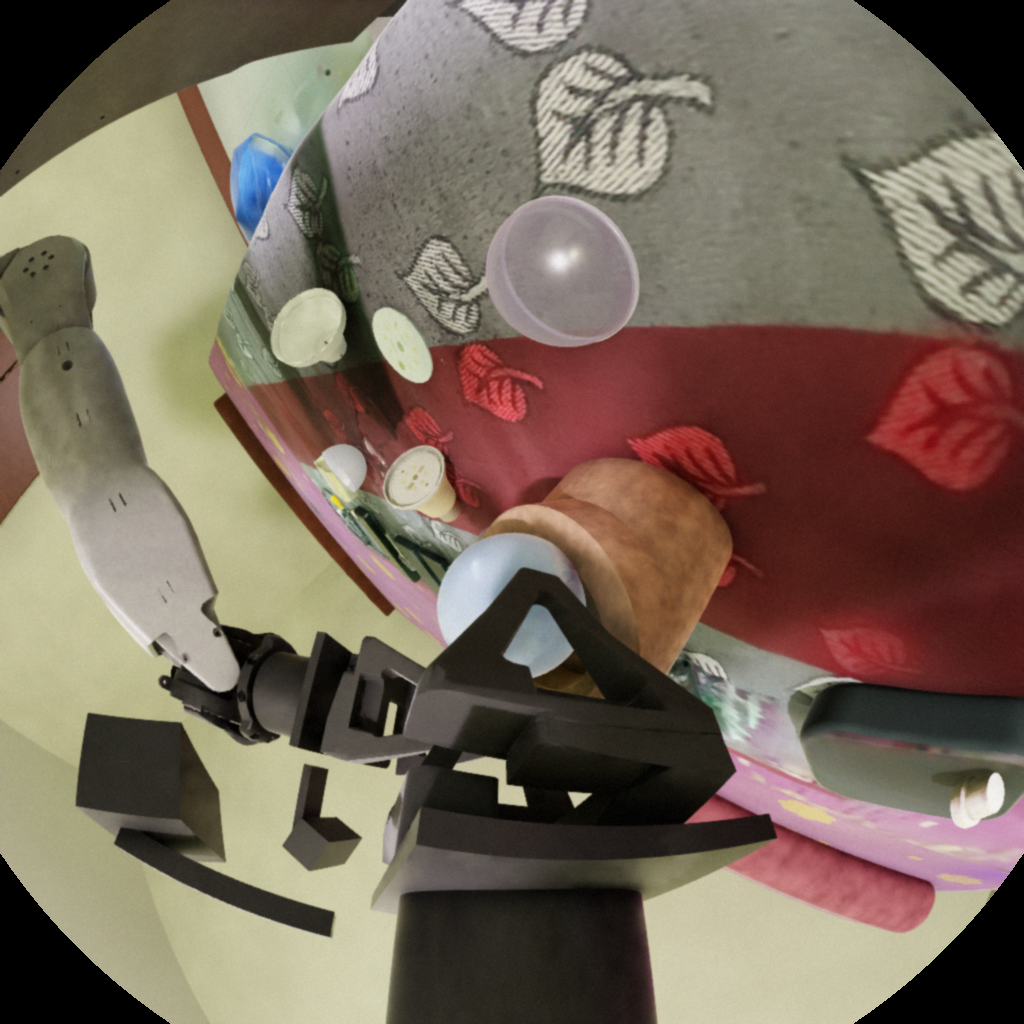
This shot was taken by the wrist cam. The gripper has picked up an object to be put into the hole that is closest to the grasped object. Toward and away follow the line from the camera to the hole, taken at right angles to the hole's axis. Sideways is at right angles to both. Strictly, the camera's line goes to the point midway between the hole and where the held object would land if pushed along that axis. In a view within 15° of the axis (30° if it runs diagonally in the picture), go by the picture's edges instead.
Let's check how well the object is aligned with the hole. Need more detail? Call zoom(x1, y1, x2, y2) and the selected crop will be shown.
zoom(380, 420, 700, 740)
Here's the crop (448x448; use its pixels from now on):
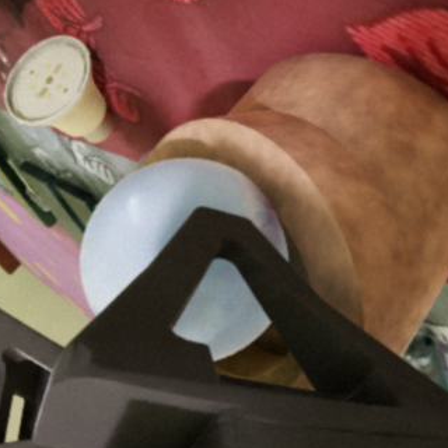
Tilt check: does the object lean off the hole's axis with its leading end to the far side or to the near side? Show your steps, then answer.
Leading end at (214, 252)
30 mm back along its center line: (137, 276)
If it were straight, that would be at (131, 278)
The difference has a component of 5.4 px to the near side
At about 1.77 px/mm, that's 5.4 / 1.77 = 3.1 mm
Its rear end leans asin(3.1 / 30) = 6° that way, so its leading end points to the far side
Answer: far side
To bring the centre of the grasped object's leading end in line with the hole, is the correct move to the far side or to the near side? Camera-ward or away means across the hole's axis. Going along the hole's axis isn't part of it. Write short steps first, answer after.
Leading end at (214, 252), hole at (223, 289)
Gap along the axis ≈ 4.6 mm
Pushed straight in, it lands at (226, 248)
Its miss has a component of 16.8 px to the near side
Scale that way ≈ 1.95 px/mm
Offset = 16.8 / 1.95 = 8.6 mm
Answer: far side
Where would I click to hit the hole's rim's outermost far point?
(173, 304)
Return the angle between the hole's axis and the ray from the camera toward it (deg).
54°
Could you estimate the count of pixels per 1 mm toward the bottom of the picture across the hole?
3.1
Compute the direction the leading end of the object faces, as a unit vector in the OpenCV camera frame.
[0.73, -0.08, 0.68]
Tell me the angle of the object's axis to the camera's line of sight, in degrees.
47°
